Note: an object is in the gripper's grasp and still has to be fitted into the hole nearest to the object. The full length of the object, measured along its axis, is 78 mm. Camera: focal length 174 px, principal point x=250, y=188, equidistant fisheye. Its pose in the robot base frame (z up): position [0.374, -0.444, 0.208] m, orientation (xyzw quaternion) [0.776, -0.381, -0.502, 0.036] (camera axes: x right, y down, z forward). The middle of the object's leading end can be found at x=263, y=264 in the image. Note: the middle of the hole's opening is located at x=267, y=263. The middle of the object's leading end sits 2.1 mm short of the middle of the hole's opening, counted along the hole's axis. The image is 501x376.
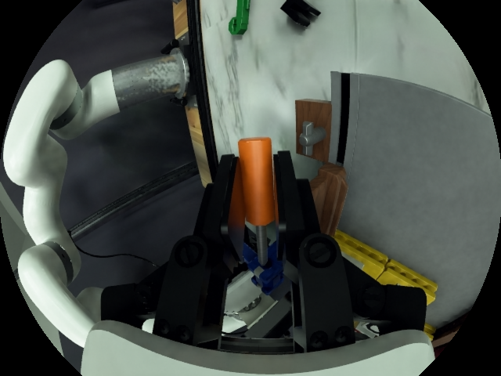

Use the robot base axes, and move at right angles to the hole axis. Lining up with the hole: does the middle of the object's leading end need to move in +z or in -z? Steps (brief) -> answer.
Move right ≈ 2.6 mm, along [0.29, -0.57, -0.77]
Move away from the camera ≈ 1.8 mm, along [-0.36, 0.68, -0.64]
z: 2.6 × -0.77 + 1.8 × -0.64 = -3.2 mm
Answer: -z

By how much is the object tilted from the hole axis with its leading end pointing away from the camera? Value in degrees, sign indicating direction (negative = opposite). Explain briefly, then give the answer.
Leading end at x=263, y=264
50 mm back along its center line: x=258, y=194
If it were straight, that would be at x=257, y=207
The difference has a component of 15.4 px away from the camera
At about 1.31 px/mm, that's 15.4 / 1.31 = 11.8 mm
Its tail end leans asin(11.8 / 50) = 14° that way, so its leading end points toward the camera
Answer: -14

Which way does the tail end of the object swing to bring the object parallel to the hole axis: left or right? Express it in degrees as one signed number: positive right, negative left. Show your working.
Leading end at x=263, y=264
50 mm back along its center line: x=258, y=194
If it were straight, that would be at x=257, y=207
The difference has a component of 2.6 px right
At about 2.1 px/mm, that's 2.6 / 2.1 = 1.2 mm
Its tail end leans asin(1.2 / 50) = 1° that way, so its leading end points left
Answer: -1

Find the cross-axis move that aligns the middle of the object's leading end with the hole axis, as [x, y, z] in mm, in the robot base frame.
[0.1, -0.3, -3.1]

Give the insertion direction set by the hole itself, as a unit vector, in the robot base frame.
[-0.89, -0.46, 0.00]

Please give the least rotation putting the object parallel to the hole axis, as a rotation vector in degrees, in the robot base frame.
[5, -9, -10]

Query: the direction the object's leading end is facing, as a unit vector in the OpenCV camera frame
[0.08, 0.93, 0.35]

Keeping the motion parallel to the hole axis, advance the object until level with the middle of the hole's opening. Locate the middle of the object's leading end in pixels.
x=263, y=266
